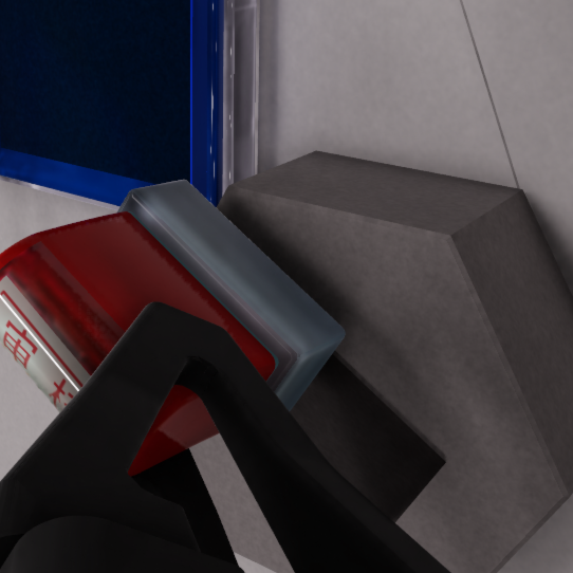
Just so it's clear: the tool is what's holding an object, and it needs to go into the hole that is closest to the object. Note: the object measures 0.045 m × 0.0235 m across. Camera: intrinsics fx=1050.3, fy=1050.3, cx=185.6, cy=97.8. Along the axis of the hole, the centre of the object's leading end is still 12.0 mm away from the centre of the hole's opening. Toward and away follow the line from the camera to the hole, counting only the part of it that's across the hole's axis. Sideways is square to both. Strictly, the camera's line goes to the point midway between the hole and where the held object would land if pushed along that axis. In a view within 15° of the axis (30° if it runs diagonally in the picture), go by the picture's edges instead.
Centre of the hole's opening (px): (323, 410)
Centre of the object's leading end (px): (232, 295)
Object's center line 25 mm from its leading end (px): (156, 323)
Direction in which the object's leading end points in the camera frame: [0.58, -0.05, 0.82]
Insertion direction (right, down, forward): [0.62, -0.17, 0.77]
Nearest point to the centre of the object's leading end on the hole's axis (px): (291, 435)
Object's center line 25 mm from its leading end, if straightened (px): (150, 339)
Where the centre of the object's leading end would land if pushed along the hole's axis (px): (266, 276)

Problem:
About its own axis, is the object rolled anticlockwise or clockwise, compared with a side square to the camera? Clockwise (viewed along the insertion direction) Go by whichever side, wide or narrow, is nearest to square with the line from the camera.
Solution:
Anticlockwise

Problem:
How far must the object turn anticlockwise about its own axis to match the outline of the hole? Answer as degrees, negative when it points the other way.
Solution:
0

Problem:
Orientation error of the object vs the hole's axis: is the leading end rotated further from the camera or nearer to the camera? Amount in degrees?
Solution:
7 degrees further

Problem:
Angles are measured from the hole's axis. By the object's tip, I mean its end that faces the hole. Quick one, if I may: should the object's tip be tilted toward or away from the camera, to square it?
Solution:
Toward

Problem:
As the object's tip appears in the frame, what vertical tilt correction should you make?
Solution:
Tip tilted up

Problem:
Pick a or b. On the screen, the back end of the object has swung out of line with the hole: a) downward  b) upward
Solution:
b
